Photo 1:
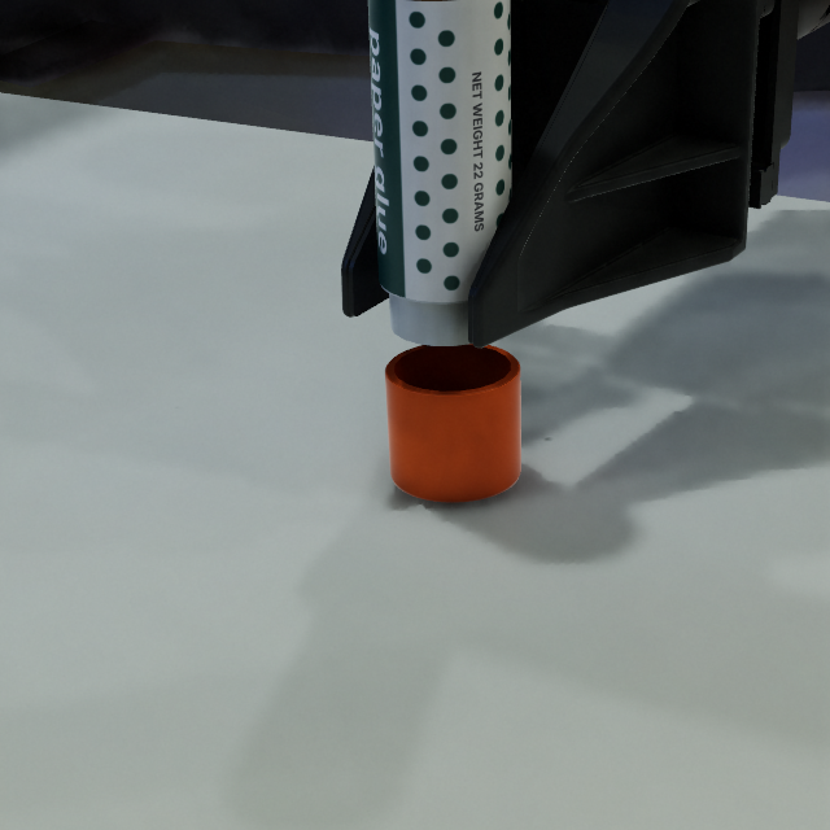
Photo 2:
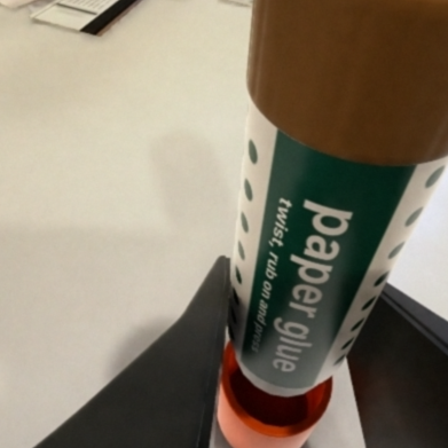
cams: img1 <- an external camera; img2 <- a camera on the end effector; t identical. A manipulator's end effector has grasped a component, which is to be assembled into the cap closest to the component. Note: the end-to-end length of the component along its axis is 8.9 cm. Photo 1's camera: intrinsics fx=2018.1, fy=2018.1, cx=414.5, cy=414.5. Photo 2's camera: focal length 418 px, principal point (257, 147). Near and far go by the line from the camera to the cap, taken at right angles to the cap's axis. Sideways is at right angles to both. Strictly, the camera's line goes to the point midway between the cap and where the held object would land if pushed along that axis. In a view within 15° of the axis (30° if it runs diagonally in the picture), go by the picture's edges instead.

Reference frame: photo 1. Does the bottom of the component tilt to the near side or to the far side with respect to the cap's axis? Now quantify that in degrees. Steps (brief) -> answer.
Bottom at (446, 323)
50 mm back along its center line: (441, 90)
If it were straight, that would be at (438, 89)
The difference has a component of 1.3 px to the near side
At about 1.4 px/mm, that's 1.3 / 1.4 = 0.9 mm
Its back end leans asin(0.9 / 50) = 1° that way, so its bottom points to the far side
Final answer: Far side, 1°

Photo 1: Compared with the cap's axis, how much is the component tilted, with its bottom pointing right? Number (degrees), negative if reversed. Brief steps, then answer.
Bottom at (446, 323)
50 mm back along its center line: (441, 90)
If it were straight, that would be at (438, 89)
The difference has a component of 2.1 px right
At about 5.06 px/mm, that's 2.1 / 5.06 = 0.4 mm
Its back end leans asin(0.4 / 50) = 0° that way
Final answer: 0

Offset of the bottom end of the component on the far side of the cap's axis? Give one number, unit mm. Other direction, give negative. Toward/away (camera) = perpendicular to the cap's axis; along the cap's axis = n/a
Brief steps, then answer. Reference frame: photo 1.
Photo 1: bottom at (446, 323), cap at (452, 367)
Photo 2: bottom at (282, 342), cap at (277, 369)
Let g be the gap along the axis, d the offset away from photo 1's camera, and s the offset to the right in photo 1
s ≈ -1.0 mm
In photo 1 it looks 9.1 mm out along the axis: 0.92 g + 0.4 d = 9.1
In photo 2 it looks -1.0 mm across the axis (right is positive): 0.82 d - 0.57 s = -1.0
Solving: g = 10.7 mm, d = -1.9 mm
Final answer: -1.9

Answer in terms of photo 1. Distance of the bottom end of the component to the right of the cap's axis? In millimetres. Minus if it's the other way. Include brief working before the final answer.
Bottom at (446, 323), cap at (452, 367)
Gap along the axis ≈ 10.8 mm
Pushed straight in, it lands at (448, 370)
Its miss has a component of 4.6 px left
Scale that way ≈ 4.74 px/mm
Offset = 4.6 / 4.74 = 1.0 mm
Final answer: -1.0
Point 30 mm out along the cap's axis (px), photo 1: (448, 233)
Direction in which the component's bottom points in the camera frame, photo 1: [0.03, 0.90, 0.44]
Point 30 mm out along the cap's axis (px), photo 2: (298, 312)
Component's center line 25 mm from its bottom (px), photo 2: (299, 286)
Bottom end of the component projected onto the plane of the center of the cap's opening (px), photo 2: (276, 361)
